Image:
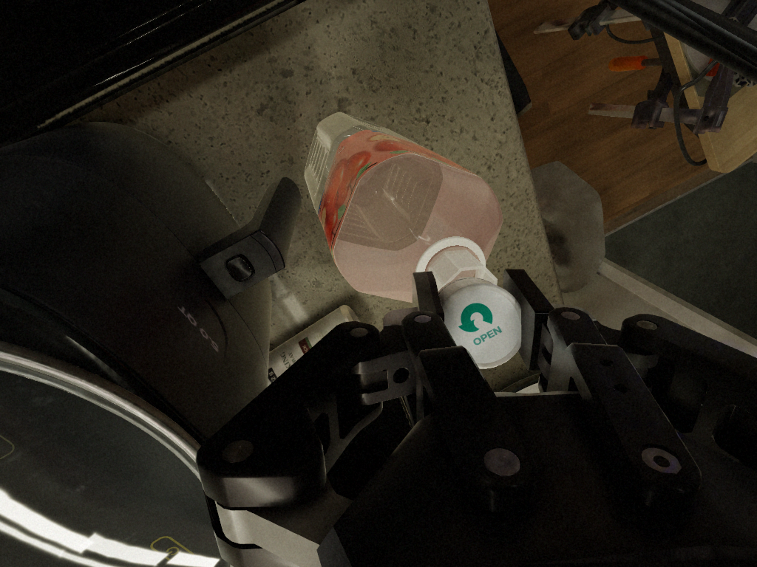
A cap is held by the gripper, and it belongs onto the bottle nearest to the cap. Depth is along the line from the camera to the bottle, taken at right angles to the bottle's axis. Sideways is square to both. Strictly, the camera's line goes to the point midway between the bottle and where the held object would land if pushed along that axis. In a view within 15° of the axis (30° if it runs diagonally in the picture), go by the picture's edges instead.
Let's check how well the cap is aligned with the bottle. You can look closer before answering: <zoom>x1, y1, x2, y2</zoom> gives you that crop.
<zoom>380, 240, 550, 410</zoom>
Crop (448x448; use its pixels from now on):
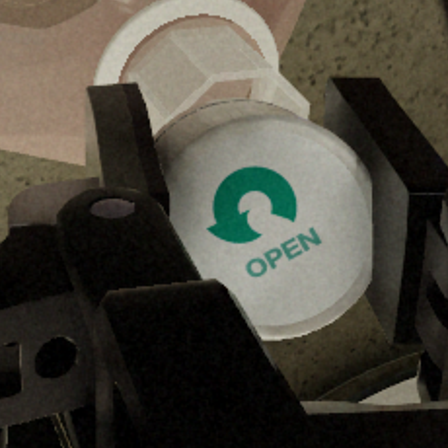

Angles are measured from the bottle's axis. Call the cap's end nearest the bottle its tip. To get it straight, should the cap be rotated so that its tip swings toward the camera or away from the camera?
Toward the camera

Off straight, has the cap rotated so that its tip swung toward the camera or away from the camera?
Away from the camera

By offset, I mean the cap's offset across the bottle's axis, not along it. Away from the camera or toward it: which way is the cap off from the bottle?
away
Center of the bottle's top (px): (236, 140)
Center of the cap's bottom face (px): (234, 203)
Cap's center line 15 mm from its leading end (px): (254, 223)
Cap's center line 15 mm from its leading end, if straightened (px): (280, 258)
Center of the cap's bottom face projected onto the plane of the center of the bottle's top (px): (210, 174)
